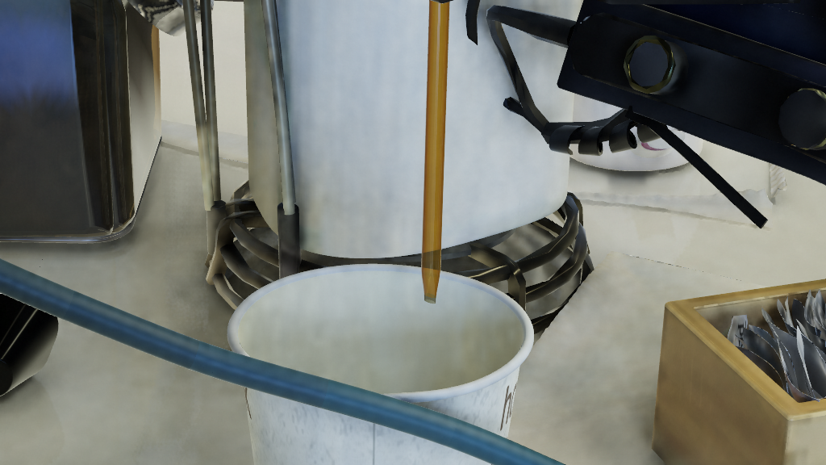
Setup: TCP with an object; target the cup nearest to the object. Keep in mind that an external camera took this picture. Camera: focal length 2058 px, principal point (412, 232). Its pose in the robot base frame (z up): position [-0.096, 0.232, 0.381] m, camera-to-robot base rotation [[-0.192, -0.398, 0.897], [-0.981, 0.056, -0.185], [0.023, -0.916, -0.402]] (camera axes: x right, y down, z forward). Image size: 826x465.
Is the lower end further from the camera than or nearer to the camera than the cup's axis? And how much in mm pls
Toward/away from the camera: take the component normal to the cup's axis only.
0.6 mm nearer
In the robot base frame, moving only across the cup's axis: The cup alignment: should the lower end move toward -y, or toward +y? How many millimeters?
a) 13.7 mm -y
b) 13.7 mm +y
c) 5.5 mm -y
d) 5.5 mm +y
b
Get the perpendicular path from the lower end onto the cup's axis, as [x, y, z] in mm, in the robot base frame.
[3.4, 13.7, 0.0]
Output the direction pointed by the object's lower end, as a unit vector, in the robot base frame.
[0.03, 0.00, -1.00]
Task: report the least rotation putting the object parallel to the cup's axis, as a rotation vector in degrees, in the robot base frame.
[0, 2, 0]
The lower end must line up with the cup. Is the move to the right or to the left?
left
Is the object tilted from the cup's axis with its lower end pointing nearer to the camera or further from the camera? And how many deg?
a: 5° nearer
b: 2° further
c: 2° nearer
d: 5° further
b
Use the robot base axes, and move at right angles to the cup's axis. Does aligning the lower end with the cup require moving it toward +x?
yes
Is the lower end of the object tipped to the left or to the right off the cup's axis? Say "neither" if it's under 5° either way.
neither
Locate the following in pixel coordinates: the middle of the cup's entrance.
(380, 326)
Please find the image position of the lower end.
(429, 301)
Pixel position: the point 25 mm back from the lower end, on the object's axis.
(432, 223)
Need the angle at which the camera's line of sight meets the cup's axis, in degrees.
64
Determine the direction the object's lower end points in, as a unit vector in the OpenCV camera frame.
[-0.02, 0.90, 0.43]
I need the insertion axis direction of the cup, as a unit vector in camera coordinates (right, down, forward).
[-0.02, 0.92, 0.40]
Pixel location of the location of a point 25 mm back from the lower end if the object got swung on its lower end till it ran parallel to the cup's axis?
(432, 222)
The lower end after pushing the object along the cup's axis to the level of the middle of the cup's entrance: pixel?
(429, 328)
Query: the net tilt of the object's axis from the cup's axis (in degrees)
2
